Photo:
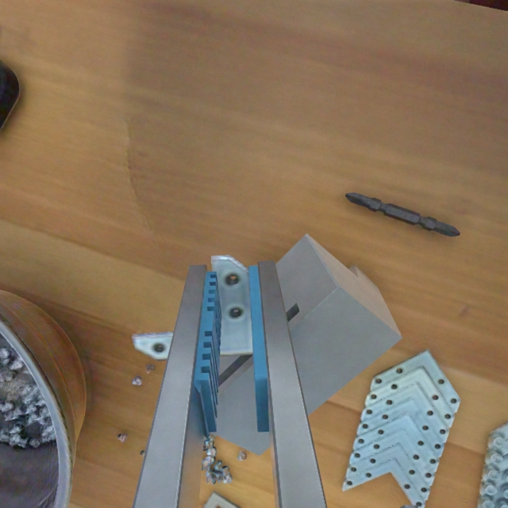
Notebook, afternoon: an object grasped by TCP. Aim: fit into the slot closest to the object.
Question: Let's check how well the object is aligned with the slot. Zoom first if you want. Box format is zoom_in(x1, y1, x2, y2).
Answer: zoom_in(120, 240, 370, 490)
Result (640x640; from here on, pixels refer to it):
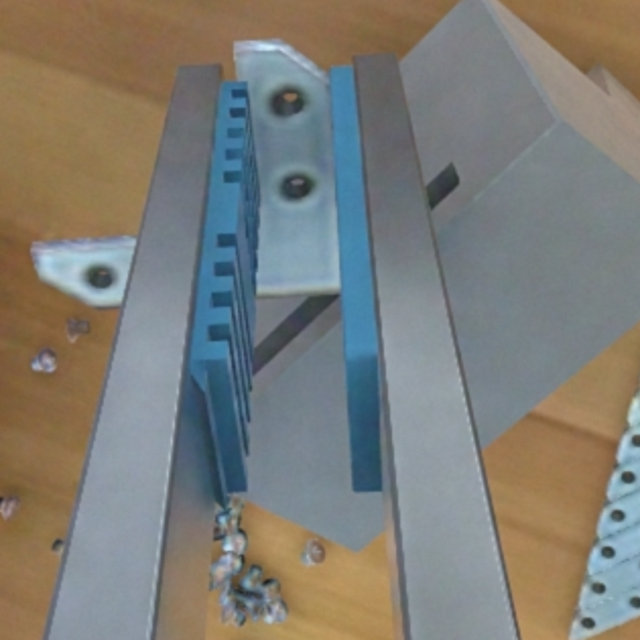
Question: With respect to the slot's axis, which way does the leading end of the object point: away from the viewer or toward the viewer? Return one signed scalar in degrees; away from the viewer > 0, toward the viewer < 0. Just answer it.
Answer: 0
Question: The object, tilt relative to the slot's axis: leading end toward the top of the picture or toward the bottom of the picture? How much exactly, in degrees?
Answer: Up, 1°
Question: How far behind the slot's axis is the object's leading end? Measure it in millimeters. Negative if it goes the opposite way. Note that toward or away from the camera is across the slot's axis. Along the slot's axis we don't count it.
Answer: -5.0
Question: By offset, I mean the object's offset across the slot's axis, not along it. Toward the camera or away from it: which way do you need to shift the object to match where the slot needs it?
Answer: Away
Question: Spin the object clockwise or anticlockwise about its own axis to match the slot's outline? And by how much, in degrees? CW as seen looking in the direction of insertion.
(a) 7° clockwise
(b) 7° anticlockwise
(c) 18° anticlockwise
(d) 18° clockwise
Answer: b
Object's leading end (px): (350, 289)
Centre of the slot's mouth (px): (337, 283)
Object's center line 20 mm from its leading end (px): (248, 227)
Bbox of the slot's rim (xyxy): [228, 161, 461, 399]
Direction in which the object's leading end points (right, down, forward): [0.73, 0.55, 0.40]
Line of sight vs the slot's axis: 59°
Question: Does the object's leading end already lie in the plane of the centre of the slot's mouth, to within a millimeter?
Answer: Yes
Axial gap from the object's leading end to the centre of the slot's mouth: 0.6 mm
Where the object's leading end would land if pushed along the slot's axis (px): (353, 291)
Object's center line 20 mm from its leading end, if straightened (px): (248, 226)
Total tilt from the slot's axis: 1°
